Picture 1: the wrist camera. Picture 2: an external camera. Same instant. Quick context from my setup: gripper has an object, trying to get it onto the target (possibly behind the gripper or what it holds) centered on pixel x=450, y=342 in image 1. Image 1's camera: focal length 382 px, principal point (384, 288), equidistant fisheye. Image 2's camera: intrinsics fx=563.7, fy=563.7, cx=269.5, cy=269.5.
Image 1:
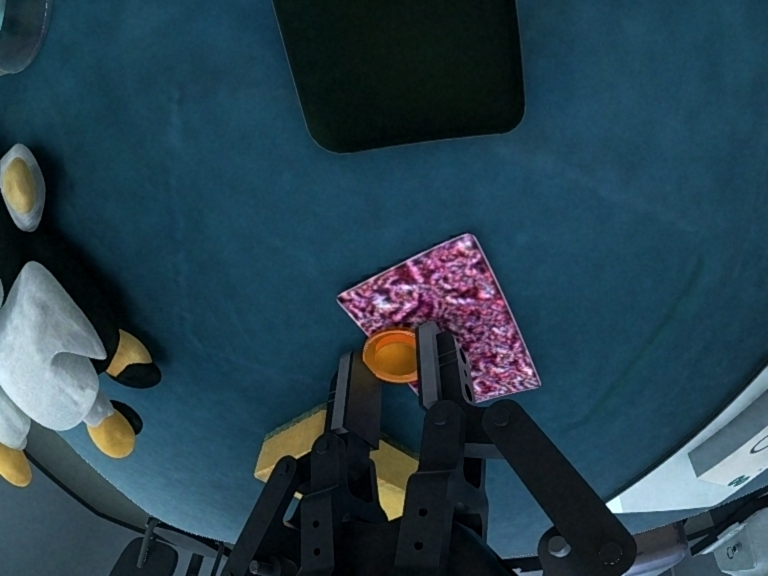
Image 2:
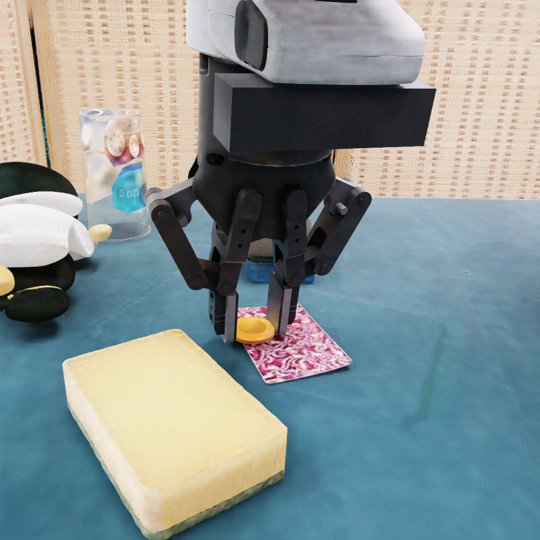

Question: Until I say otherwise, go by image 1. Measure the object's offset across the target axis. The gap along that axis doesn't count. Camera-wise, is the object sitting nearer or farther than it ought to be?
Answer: farther

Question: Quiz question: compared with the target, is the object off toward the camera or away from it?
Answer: Away from it

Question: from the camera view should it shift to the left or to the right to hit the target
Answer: to the right

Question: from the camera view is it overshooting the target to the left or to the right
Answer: to the left

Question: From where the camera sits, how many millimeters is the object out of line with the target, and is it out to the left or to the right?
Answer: 21.3 mm, to the left
